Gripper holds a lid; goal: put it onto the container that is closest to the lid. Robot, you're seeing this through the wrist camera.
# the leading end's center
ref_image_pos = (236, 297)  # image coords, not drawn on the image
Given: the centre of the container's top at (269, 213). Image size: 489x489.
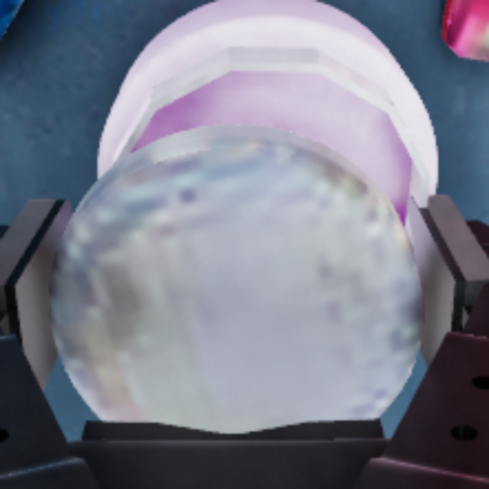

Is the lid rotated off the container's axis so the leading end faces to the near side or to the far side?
far side
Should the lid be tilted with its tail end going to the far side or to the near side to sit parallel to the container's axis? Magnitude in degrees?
6.2° to the far side
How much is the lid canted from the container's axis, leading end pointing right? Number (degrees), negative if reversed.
0.4
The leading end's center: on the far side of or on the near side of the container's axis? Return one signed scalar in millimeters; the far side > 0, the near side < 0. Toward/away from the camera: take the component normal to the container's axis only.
12.6
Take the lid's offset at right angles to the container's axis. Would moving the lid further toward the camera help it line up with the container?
Yes
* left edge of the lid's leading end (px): (57, 300)
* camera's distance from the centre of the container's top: 14.3 cm
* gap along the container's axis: 5.5 mm
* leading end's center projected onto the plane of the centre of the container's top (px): (236, 279)
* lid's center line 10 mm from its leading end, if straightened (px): (237, 332)
